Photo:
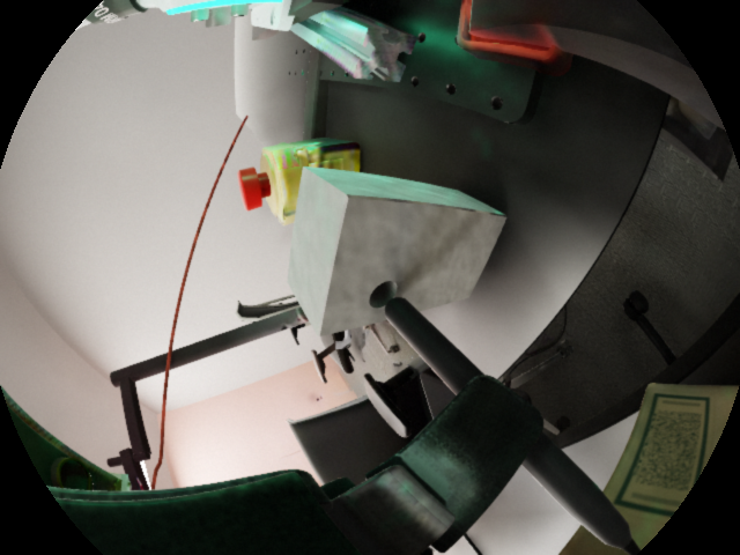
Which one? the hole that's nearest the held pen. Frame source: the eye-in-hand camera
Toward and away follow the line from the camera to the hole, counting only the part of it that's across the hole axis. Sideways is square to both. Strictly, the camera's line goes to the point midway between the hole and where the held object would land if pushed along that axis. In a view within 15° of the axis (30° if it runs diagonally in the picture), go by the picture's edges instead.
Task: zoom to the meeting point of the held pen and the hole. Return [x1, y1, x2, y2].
[340, 240, 460, 360]
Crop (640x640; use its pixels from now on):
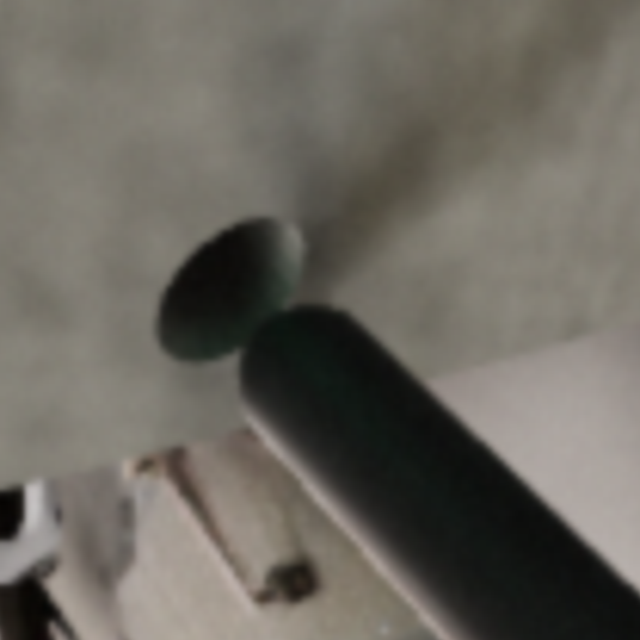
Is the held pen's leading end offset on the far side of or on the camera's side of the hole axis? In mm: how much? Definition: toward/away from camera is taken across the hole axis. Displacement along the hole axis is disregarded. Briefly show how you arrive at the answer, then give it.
Leading end at [283, 350], hole at [232, 292]
Gap along the axis ≈ 2.6 mm
Pushed straight in, it lands at [260, 325]
Its miss has a component of 43.9 px away from the camera
Scale that way ≈ 9.14 px/mm
Offset = 43.9 / 9.14 = 4.8 mm
Final answer: far side, 4.8 mm
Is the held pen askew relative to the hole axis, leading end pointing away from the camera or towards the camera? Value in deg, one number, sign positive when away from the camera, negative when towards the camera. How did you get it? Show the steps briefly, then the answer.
Leading end at [283, 350]
20 mm back along its center line: [484, 558]
If it were straight, that would be at [488, 568]
The difference has a component of 9.6 px towards the camera
At about 6.31 px/mm, that's 9.6 / 6.31 = 1.5 mm
Its rear end leans asin(1.5 / 20) = 4° that way, so its leading end points away from the camera
Final answer: 4
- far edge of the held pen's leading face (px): [310, 379]
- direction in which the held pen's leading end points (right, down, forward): [-0.50, -0.50, 0.71]
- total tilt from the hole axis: 4°
